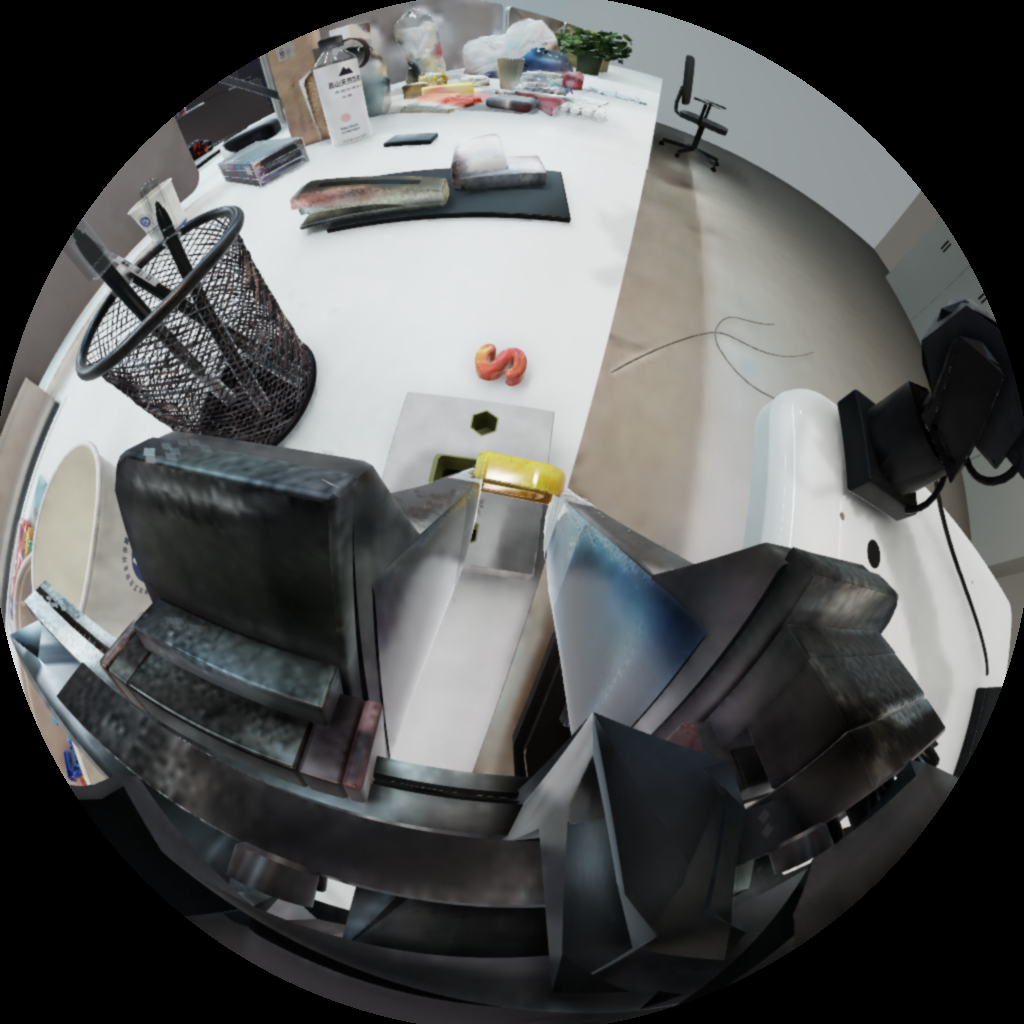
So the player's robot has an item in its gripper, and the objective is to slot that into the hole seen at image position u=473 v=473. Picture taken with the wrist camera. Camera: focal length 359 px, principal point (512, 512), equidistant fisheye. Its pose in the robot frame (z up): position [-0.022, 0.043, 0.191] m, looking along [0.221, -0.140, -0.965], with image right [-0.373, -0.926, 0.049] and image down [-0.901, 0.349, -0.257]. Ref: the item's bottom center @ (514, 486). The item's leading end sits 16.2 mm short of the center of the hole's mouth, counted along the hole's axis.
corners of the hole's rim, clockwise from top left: (439, 454), (514, 466), (510, 493), (433, 481)
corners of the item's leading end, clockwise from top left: (478, 467), (554, 482), (550, 505), (473, 490)
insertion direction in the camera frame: [-0.05, 0.26, 0.97]
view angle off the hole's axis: 21 degrees
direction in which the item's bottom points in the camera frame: [-0.11, 0.11, 0.99]
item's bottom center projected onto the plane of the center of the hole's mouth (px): (512, 501)
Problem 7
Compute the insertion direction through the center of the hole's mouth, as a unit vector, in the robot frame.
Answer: [0.00, 0.00, -1.00]
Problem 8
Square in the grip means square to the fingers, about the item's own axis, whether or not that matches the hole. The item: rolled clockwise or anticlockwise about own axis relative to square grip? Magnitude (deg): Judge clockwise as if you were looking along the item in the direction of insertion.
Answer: 0 degrees
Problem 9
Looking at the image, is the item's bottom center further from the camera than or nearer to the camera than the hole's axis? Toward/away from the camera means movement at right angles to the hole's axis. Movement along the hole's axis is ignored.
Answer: nearer
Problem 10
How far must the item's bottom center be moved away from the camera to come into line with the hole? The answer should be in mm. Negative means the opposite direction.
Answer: 10.4
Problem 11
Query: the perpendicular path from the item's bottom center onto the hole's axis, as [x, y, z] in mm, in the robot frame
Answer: [14.3, 8.5, 0.0]
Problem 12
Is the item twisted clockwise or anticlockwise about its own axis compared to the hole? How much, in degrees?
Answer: clockwise, 1 degree
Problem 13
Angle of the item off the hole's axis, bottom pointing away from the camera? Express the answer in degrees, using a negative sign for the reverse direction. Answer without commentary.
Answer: 9
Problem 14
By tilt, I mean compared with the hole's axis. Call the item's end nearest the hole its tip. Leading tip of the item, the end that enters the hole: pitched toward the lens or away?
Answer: Away
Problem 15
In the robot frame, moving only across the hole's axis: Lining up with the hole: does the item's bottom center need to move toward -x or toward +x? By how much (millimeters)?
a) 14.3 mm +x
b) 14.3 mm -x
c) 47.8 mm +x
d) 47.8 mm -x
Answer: a
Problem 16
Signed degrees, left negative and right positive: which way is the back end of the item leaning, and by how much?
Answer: +3°
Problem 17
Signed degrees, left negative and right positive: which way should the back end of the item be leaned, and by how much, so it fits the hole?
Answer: -3°
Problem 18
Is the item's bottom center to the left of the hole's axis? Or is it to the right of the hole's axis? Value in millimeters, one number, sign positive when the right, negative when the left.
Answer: 13.0
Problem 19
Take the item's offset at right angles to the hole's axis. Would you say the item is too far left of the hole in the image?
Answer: No
